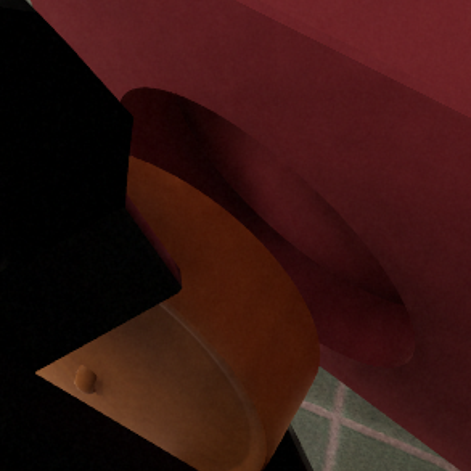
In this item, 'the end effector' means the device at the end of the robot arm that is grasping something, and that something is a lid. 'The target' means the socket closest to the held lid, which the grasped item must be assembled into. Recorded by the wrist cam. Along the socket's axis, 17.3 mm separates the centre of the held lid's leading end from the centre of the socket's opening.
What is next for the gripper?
Tilt the lid's tail end 5.9° left and 16.1° away from the camera, pivoting on its leading end. Move the lid 6.0 mm right and 4.1 mm towards the camera. Then guide it straight in.

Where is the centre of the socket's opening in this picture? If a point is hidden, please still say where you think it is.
(254, 231)

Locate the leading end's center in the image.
(160, 282)

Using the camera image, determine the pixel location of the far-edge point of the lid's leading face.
(115, 340)

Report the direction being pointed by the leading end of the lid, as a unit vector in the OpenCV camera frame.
[0.52, -0.59, 0.62]

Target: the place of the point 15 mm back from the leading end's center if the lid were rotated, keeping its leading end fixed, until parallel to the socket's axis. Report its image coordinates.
(99, 346)

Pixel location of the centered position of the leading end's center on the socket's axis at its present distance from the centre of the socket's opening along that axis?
(189, 303)

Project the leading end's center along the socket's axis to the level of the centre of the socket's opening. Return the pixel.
(225, 213)
